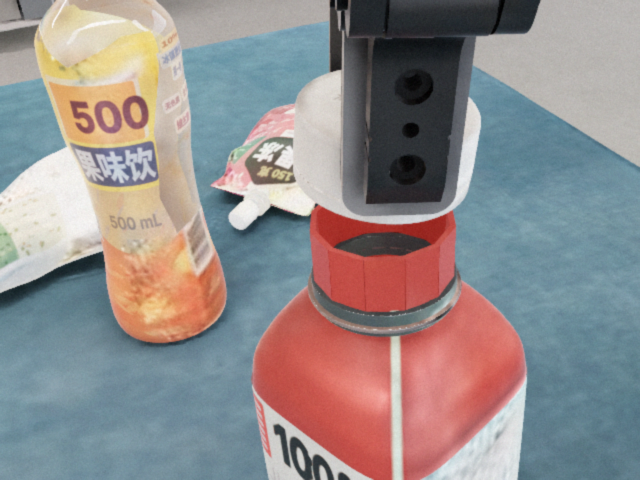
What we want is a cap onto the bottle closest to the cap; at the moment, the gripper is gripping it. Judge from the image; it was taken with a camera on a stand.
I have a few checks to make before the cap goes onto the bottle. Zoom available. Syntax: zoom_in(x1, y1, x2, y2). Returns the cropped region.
zoom_in(250, 60, 520, 330)
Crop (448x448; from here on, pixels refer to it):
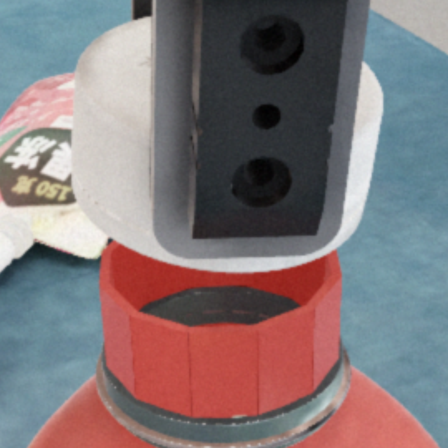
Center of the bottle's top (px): (218, 263)
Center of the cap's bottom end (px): (216, 188)
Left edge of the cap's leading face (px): (71, 177)
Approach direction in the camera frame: [0.07, 0.83, 0.56]
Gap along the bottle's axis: 11.3 mm
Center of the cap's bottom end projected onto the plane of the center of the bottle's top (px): (218, 257)
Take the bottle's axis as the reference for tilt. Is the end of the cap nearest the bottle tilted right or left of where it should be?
left
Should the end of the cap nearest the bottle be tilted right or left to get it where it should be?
right
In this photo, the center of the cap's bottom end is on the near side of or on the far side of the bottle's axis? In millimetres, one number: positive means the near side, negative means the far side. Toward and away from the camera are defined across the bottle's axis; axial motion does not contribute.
-1.6
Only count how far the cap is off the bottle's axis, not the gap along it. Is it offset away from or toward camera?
Away
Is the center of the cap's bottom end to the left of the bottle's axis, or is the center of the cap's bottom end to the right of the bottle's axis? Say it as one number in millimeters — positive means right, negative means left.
0.1
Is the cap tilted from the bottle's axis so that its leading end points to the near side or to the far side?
Far side
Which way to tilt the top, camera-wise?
Away from the camera.
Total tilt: 8 degrees
